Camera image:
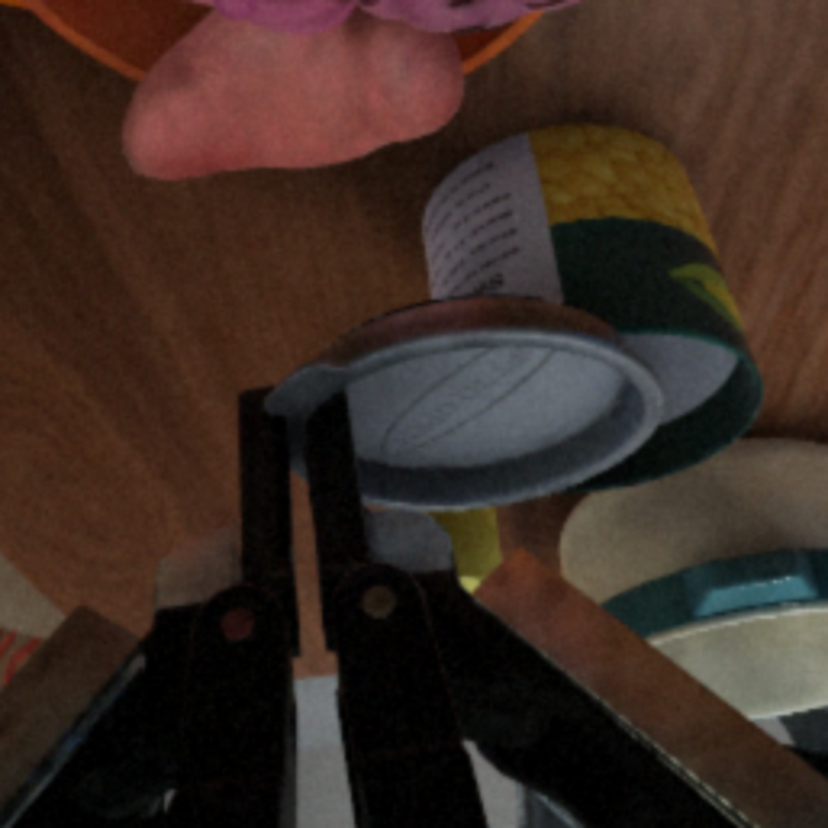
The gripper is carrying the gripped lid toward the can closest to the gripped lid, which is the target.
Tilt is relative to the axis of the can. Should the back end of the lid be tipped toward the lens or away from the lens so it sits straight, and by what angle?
Toward the lens, 2°
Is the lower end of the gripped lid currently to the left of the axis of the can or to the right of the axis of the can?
Left
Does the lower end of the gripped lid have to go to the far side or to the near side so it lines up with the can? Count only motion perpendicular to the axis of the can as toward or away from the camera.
Far side
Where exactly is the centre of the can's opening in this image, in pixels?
[602, 421]
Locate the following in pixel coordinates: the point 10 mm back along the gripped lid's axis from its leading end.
[472, 439]
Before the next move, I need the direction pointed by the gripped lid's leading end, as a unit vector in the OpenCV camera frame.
[-0.08, -0.76, 0.64]
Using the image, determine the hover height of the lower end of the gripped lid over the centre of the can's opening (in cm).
0.47 cm
